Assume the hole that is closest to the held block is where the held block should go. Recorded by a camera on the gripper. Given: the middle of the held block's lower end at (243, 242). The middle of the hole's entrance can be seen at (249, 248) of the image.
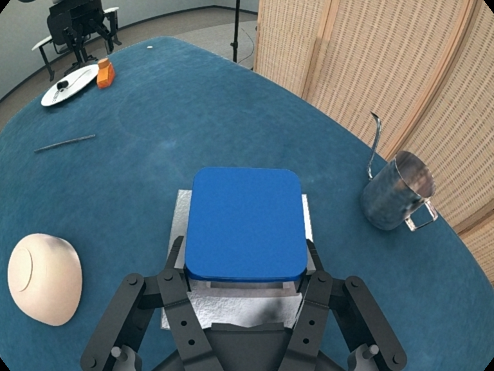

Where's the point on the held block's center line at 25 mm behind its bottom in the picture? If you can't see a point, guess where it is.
(244, 234)

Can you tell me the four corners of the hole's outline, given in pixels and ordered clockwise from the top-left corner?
(211, 210), (286, 213), (291, 287), (206, 287)

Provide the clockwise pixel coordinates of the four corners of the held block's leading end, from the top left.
(205, 202), (281, 205), (285, 282), (200, 281)

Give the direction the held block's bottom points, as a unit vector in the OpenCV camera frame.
[-0.05, 0.47, 0.88]

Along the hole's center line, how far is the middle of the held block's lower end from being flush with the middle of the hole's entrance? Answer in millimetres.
Can't tell exactly from this far: roughly 0 to 15 mm. A closer look would settle it.

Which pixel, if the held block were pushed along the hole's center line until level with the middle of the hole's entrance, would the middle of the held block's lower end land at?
(243, 244)

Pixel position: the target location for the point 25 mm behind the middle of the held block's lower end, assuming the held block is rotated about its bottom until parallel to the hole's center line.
(245, 230)

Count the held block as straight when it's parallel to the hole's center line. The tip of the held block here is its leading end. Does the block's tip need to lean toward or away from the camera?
It needs to lean toward the camera.

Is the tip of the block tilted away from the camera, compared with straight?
Yes

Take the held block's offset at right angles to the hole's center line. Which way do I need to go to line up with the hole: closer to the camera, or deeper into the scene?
Closer to the camera.

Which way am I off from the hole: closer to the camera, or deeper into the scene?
Deeper into the scene.

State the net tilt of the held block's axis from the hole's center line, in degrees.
5
